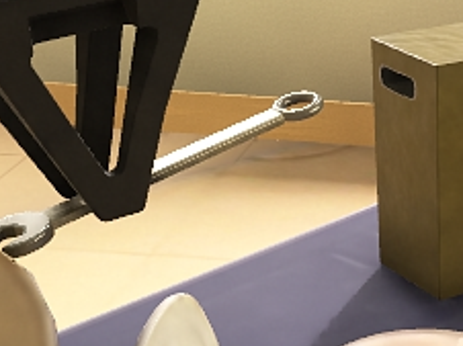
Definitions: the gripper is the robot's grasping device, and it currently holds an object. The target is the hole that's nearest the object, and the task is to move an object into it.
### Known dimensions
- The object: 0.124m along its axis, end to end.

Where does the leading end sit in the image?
[319, 96]
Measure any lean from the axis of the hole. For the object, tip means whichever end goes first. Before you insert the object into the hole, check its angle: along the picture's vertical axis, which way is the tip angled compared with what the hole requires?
Up
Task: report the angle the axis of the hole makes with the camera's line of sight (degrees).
58°
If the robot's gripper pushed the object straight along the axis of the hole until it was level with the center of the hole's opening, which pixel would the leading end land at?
[397, 82]
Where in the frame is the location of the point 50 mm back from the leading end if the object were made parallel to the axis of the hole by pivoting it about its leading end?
[184, 121]
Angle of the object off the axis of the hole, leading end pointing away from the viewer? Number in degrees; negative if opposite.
-2
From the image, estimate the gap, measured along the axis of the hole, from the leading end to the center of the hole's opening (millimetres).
32.3 mm
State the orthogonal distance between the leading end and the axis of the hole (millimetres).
0.2 mm
